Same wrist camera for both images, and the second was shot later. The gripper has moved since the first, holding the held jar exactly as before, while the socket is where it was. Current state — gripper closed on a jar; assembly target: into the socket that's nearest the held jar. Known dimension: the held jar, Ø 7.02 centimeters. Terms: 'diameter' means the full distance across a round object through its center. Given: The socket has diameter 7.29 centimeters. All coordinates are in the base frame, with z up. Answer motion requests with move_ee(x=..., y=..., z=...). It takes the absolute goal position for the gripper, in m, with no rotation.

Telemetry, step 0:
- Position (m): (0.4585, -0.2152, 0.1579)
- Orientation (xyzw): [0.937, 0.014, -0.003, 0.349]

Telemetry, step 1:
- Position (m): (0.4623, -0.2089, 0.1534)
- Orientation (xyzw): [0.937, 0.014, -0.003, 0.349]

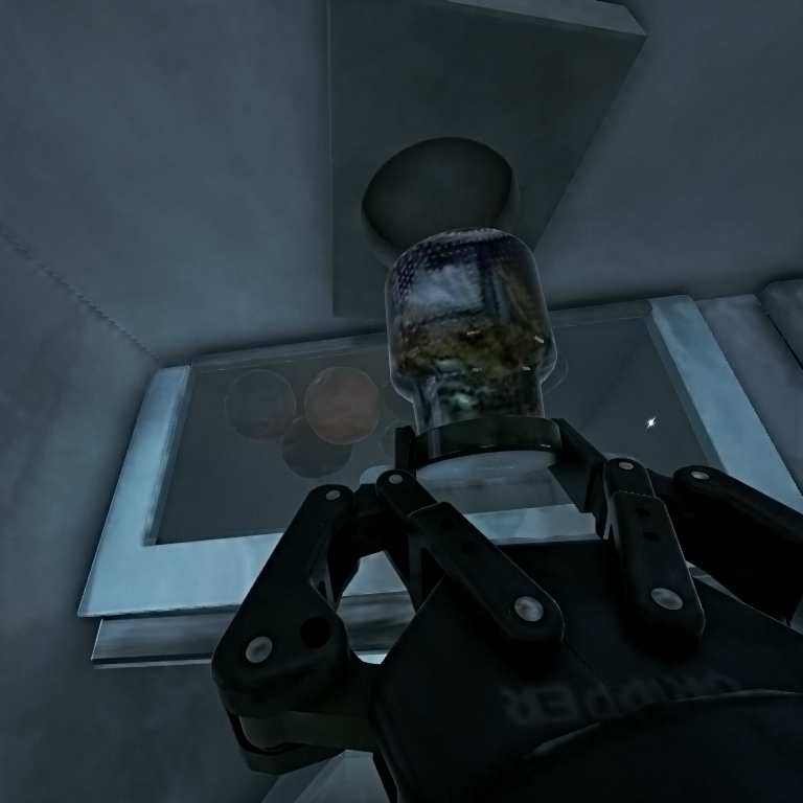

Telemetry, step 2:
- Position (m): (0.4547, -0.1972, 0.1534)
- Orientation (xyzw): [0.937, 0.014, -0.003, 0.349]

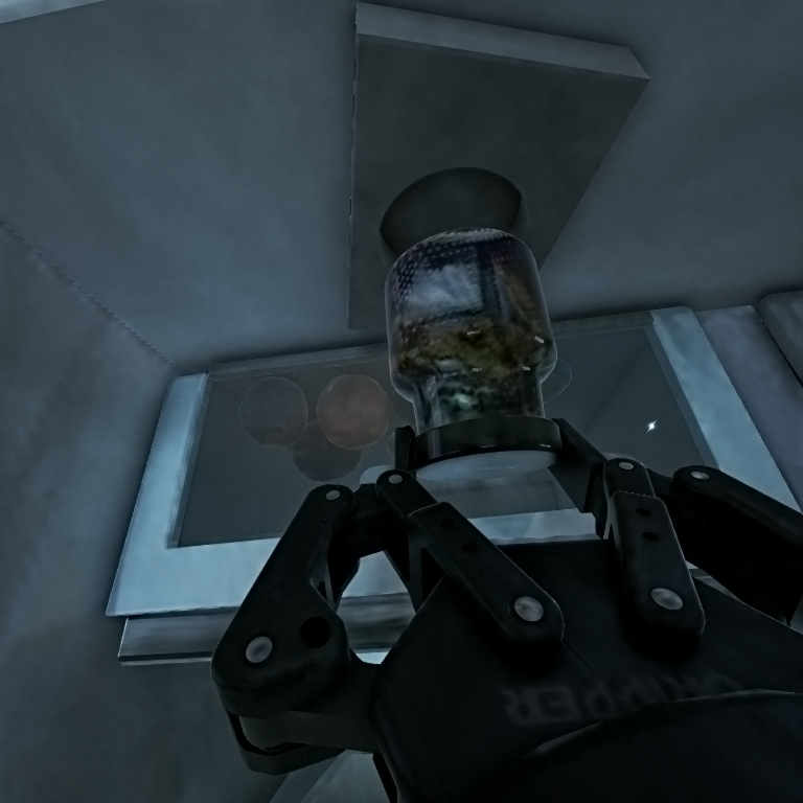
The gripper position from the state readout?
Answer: (0.4547, -0.1972, 0.1534)
